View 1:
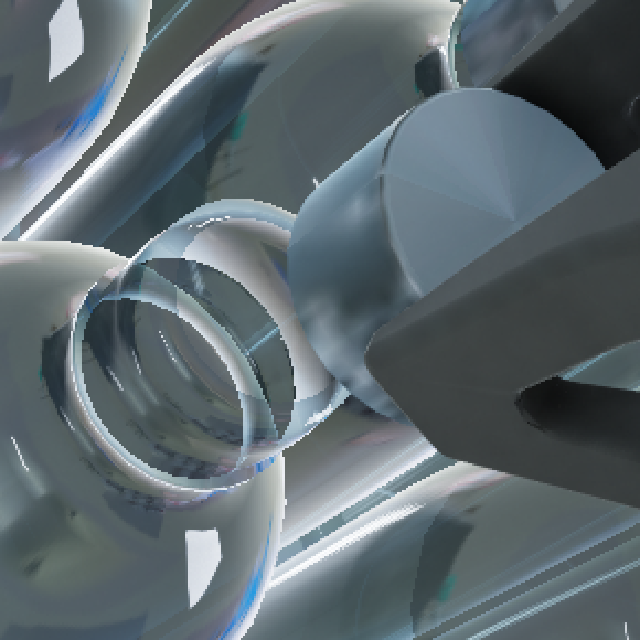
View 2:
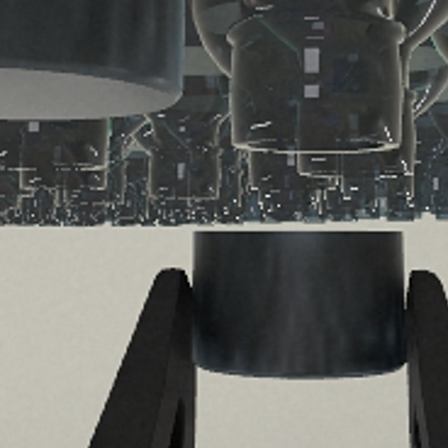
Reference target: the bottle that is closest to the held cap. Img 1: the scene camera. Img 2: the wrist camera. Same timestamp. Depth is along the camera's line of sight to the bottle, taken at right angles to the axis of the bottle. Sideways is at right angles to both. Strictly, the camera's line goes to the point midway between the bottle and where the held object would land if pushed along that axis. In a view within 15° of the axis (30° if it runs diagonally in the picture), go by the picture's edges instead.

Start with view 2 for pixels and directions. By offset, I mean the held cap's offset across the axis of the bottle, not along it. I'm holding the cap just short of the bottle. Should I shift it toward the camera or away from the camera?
I should shift it away from the camera.

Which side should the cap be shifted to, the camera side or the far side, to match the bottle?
The far side, 9.3 mm.

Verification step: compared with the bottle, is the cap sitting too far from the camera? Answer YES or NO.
NO

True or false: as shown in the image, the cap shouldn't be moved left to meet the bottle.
True
